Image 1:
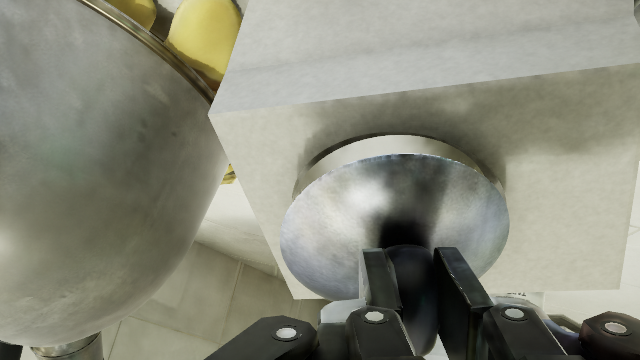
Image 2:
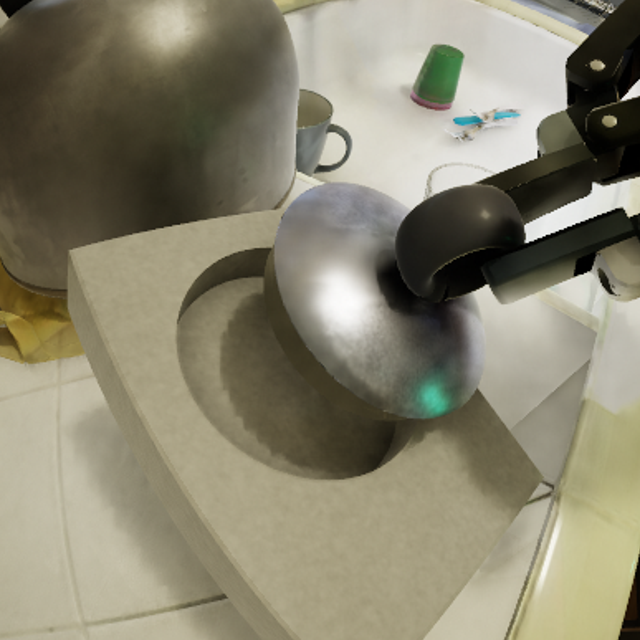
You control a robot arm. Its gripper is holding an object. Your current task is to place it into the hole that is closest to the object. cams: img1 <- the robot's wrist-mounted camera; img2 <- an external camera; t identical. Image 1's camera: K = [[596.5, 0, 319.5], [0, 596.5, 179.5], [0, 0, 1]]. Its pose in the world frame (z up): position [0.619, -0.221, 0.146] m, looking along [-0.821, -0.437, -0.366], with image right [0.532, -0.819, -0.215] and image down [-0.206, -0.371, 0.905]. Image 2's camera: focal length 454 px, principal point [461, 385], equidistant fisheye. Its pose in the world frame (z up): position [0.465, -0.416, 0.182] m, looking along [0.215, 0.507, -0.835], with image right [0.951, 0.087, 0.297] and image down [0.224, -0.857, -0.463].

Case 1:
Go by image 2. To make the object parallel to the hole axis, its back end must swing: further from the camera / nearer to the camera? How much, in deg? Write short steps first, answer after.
If it were straight, the object would be seen about 50° from end-on
It's seen about 48° from end-on
Its back end leans 50 - 48 = 2° nearer to the camera, so its leading end points further from the camera
Answer: Further, 2 deg
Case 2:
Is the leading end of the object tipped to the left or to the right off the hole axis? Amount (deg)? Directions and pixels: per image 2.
Left, 9 deg
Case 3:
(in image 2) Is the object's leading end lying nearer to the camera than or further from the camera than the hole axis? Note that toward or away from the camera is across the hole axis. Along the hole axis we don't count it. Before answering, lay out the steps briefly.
Image 2: leading end at [368, 310], hole at [310, 348]
Image 1: leading end at [389, 213], hole at [396, 213]
Let g be the gap along the axis, d the offset away from image 2's camera, and s the offset to the right in image 2
s ≈ 6.1 mm
In image 2 it looks 19.1 mm out along the axis: 0.67 g + 0.74 d - 0.03 s = 19.1
In image 1 it looks 0.1 mm out along the axis: 0.74 g - 0.56 d - 0.37 s = 0.1
Solving: g = 13.6 mm, d = 13.8 mm
Answer: Further
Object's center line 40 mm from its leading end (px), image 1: [404, 311]
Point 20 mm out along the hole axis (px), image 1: [393, 255]
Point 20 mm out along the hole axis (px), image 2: [342, 307]
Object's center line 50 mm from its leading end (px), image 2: [499, 214]
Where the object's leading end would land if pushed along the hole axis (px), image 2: [346, 335]
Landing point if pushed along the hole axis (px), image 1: [391, 185]
